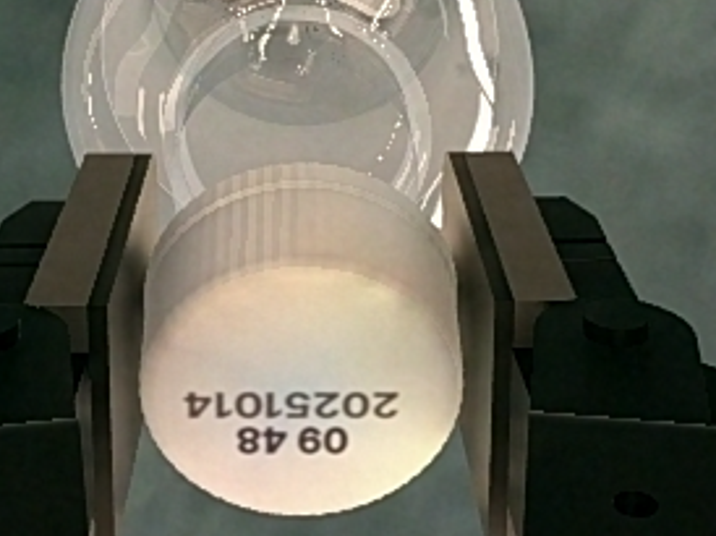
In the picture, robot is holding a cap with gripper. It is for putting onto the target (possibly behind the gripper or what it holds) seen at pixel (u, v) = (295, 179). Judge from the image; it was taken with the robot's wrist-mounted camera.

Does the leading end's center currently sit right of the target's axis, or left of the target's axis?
right

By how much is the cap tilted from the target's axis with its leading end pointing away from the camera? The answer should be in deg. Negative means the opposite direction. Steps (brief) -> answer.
Leading end at (301, 294)
10 mm back along its center line: (301, 362)
If it were straight, that would be at (300, 333)
The difference has a component of 30.4 px farther from the camera
At about 10.48 px/mm, that's 30.4 / 10.48 = 2.9 mm
Its back end leans asin(2.9 / 10) = 17° that way, so its leading end points closer to the camera
Answer: -17

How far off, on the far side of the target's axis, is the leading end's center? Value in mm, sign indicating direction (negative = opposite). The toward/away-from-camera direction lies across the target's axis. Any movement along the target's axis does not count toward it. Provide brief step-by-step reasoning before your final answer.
Leading end at (301, 294), target at (295, 179)
Gap along the axis ≈ 5.8 mm
Pushed straight on, it lands at (301, 273)
Its miss has a component of 93.9 px farther from the camera
Scale that way ≈ 9.59 px/mm
Offset = 93.9 / 9.59 = 9.8 mm
Answer: 9.8

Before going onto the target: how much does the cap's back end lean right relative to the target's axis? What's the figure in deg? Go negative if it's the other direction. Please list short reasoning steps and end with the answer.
Leading end at (301, 294)
10 mm back along its center line: (301, 362)
If it were straight, that would be at (300, 333)
The difference has a component of 1.5 px right
At about 10.96 px/mm, that's 1.5 / 10.96 = 0.1 mm
Its back end leans asin(0.1 / 10) = 1° that way, so its leading end points left
Answer: 1

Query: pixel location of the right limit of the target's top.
(419, 182)

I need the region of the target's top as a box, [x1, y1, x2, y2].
[171, 58, 419, 298]

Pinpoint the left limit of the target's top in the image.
(170, 177)

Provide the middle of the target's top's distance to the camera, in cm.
15.6 cm

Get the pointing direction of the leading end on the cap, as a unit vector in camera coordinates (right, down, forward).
[-0.03, -0.42, 0.91]
